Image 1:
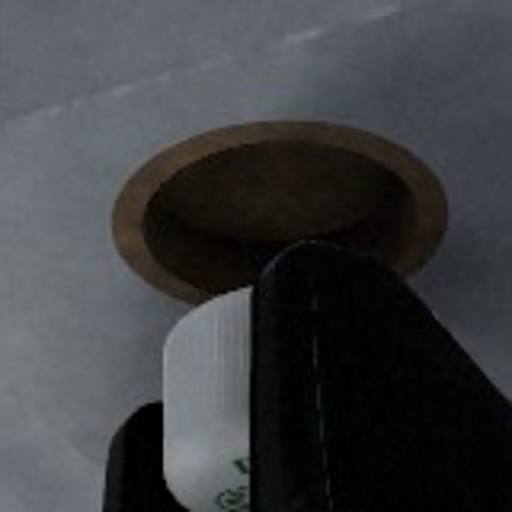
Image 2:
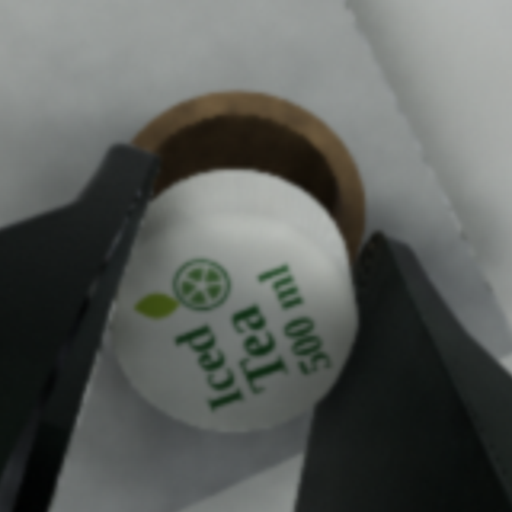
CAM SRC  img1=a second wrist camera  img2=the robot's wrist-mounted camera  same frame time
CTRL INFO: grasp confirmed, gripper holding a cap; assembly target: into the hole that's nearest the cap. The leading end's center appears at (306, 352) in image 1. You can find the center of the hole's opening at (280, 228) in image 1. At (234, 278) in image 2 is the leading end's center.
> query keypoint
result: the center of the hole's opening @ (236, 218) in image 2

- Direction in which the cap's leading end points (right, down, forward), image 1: [-0.03, -0.83, 0.55]
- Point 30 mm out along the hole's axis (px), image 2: (241, 311)
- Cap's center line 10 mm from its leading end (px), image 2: (233, 311)
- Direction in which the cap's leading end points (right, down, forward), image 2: [0.01, -0.40, 0.92]
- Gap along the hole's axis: 15.8 mm
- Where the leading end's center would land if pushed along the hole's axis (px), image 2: (232, 233)
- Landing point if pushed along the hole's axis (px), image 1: (299, 232)
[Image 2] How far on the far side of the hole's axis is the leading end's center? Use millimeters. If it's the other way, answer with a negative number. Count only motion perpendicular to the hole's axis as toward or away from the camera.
2.2
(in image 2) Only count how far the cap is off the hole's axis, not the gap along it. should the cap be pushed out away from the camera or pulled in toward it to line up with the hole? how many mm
pulled in toward the camera, 2.2 mm
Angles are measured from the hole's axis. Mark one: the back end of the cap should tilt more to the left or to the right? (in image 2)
right
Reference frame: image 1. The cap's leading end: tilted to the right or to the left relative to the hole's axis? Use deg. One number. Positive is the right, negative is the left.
1
